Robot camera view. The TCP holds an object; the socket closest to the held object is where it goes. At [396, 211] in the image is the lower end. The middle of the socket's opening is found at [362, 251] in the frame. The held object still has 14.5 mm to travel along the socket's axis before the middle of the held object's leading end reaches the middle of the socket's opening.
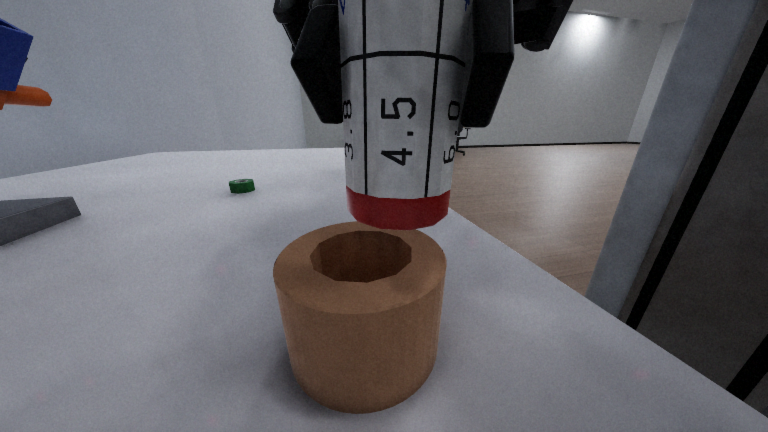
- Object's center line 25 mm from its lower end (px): [400, 127]
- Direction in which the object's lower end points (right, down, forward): [-0.02, 0.93, 0.36]
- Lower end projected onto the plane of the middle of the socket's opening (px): [396, 252]
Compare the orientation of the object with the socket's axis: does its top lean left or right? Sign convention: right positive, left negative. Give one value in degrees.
1
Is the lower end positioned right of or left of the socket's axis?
Right
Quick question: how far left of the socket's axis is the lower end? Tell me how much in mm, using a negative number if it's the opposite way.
-11.5
